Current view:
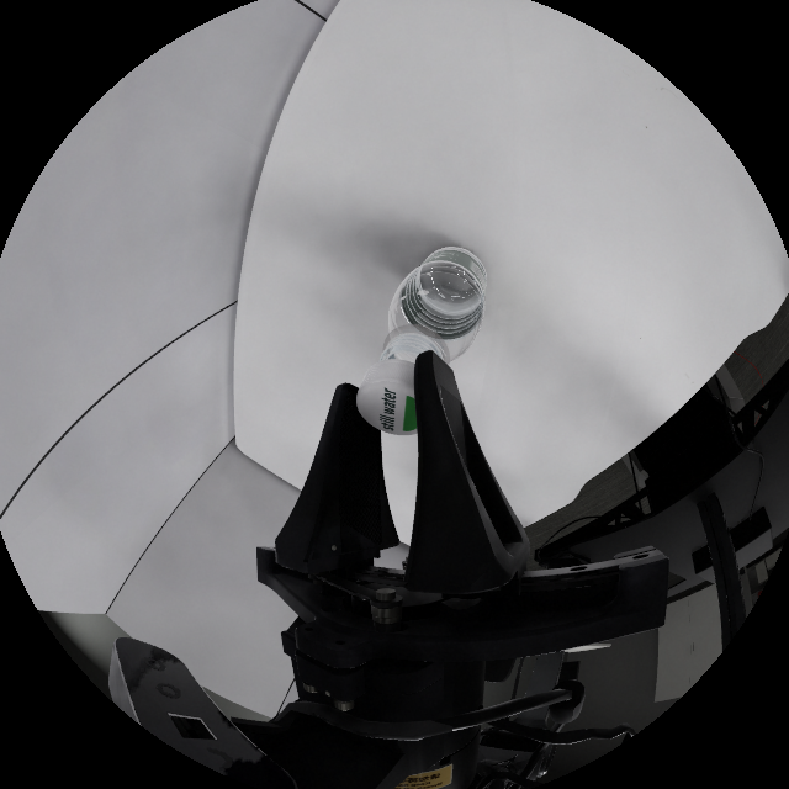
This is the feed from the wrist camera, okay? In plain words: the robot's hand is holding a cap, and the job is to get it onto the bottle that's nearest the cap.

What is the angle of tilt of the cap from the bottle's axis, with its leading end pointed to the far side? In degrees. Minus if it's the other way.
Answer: -5.2

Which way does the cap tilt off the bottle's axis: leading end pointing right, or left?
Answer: left

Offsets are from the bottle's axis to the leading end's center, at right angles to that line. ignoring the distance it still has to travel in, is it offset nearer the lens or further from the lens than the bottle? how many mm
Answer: further from the lens, 2.3 mm

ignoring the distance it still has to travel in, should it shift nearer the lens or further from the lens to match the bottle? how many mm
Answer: nearer the lens, 2.3 mm
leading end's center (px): (400, 389)
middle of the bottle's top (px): (405, 376)
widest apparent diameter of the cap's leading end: 77 px
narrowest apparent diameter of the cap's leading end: 54 px
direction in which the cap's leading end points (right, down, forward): [0.23, -0.69, 0.69]
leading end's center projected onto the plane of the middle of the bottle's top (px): (404, 381)
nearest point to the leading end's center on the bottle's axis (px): (401, 385)
